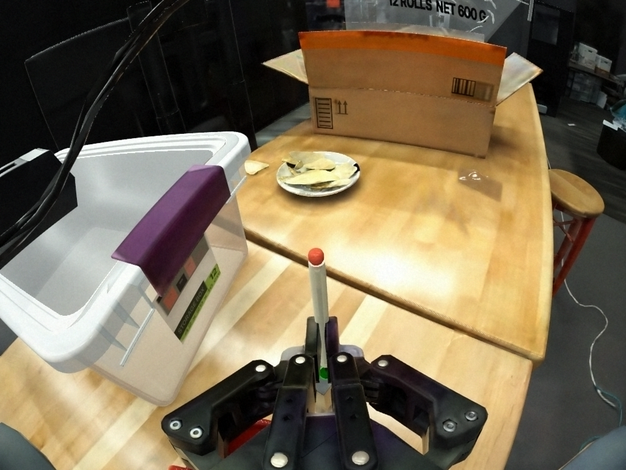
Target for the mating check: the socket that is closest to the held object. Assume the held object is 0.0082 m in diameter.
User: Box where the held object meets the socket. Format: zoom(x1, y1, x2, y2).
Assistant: zoom(290, 310, 390, 410)
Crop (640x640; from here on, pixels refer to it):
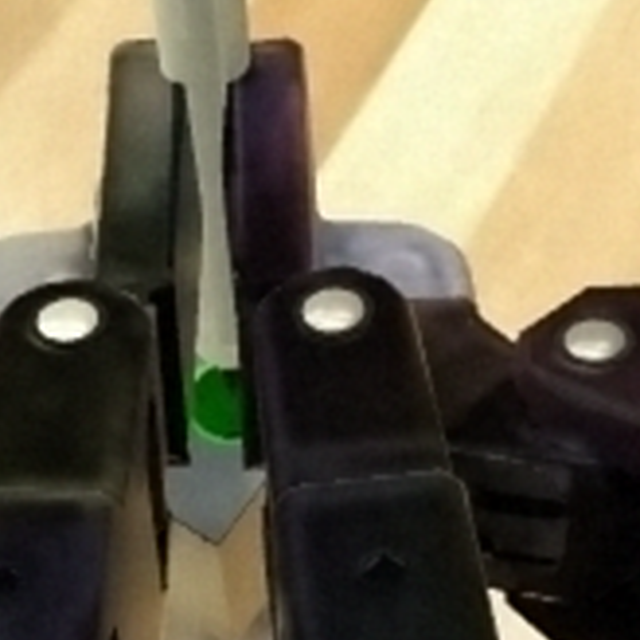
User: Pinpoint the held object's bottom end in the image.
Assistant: [233, 393]
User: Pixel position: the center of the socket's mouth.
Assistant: [231, 400]
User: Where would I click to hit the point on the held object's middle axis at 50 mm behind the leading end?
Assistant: [215, 188]
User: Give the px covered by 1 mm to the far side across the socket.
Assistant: 7.4
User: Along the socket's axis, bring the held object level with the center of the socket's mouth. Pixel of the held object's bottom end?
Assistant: [234, 399]
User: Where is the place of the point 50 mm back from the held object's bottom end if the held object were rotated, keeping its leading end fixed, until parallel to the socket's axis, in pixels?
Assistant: [213, 210]
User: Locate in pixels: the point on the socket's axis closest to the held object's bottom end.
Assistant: [230, 393]
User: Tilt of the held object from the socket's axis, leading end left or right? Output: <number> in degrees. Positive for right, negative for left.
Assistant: 0
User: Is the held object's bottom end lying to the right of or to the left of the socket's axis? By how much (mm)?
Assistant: right, 0.3 mm
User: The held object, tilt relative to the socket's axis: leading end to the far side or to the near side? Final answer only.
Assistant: near side
